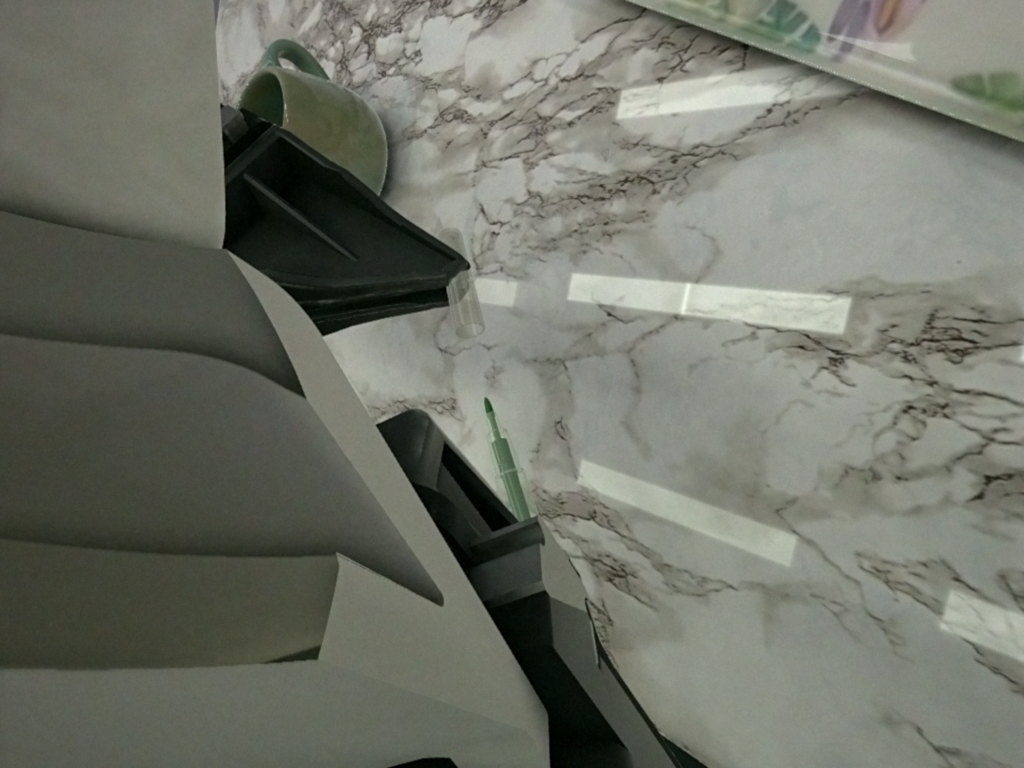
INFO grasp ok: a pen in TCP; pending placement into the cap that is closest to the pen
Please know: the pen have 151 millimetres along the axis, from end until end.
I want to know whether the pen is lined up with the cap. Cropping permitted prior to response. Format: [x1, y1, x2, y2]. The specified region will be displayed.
[370, 280, 560, 470]
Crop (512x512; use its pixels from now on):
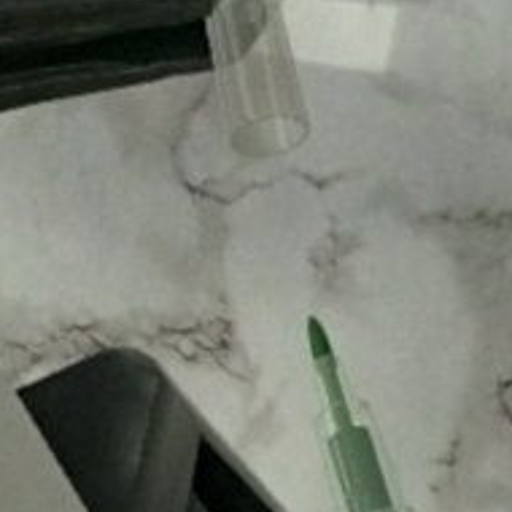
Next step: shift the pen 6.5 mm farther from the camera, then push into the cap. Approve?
Not yet. That move goes the wrong way. Tilt the pen's back end 4° left, pivoting on its leading end. Move the pen 6.5 mm closer to the camera. Then push it straight in.
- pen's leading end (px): (310, 315)
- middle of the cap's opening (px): (270, 136)
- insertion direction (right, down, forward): [-0.22, -0.89, 0.39]
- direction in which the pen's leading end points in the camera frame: [-0.29, -0.87, 0.39]
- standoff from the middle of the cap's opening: 22.1 mm
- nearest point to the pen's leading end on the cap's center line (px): (305, 295)
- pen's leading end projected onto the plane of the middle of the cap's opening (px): (276, 160)
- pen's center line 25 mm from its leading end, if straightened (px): (354, 509)
